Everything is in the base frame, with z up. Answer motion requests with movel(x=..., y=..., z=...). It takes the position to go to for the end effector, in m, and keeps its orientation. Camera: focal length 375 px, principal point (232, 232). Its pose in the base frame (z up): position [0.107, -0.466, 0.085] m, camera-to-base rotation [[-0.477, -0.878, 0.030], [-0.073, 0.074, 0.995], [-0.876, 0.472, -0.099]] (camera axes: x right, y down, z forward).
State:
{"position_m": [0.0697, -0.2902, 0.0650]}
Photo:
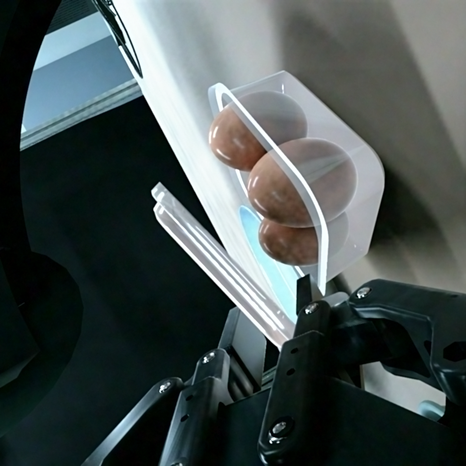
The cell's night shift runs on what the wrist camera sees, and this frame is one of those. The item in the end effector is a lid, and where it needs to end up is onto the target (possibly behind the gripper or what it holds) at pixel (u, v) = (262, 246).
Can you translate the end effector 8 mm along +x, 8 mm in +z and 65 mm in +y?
movel(x=0.0777, y=-0.2252, z=0.0730)
